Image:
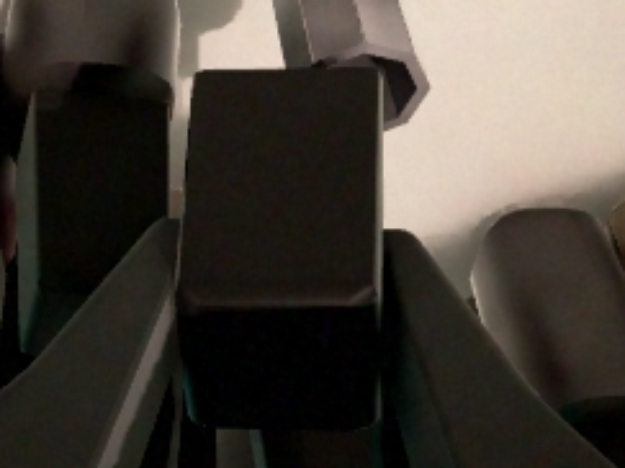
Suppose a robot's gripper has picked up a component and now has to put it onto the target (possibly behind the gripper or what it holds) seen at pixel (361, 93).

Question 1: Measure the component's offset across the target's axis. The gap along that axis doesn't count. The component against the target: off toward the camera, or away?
away
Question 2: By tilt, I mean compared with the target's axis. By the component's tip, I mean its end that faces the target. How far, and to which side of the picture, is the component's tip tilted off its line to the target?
7° to the right
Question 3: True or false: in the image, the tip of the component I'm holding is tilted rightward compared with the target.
True
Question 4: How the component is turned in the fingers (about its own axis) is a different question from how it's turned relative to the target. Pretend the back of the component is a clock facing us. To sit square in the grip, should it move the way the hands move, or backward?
It should move the way the hands move, 5°.
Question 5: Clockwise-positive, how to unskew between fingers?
+5°
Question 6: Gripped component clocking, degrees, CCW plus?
+5°
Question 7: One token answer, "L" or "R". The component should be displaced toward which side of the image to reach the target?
R
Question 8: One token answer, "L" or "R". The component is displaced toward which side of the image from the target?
L
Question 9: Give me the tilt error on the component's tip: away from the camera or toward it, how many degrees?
Away from the camera, 14°
